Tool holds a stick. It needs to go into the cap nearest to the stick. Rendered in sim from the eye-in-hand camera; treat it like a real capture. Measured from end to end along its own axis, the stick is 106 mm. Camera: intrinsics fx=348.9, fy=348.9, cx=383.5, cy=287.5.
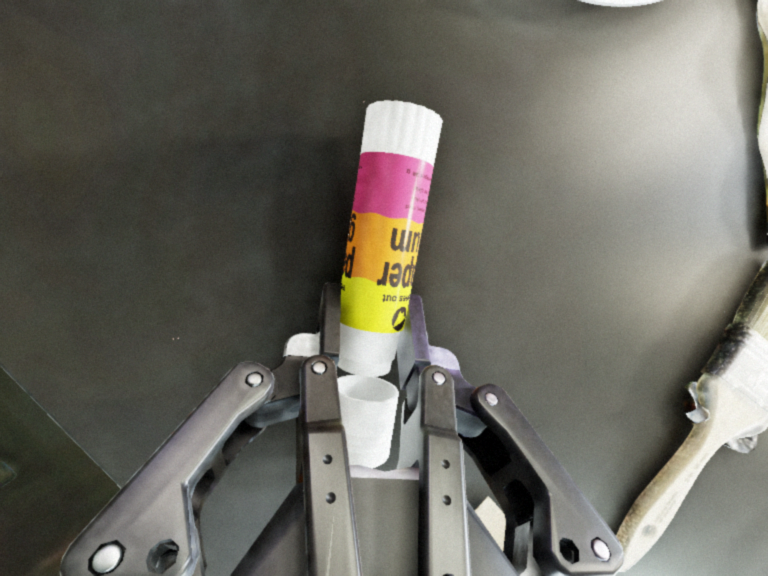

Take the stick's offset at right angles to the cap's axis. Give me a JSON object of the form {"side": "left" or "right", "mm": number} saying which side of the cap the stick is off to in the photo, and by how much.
{"side": "left", "mm": 2.5}
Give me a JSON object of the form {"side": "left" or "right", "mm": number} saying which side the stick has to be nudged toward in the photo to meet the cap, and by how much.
{"side": "right", "mm": 2.5}
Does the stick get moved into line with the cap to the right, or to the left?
right
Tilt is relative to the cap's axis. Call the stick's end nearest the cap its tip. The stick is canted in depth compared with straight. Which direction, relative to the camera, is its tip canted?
Away from the camera
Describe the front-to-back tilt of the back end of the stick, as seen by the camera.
Leaning toward the camera
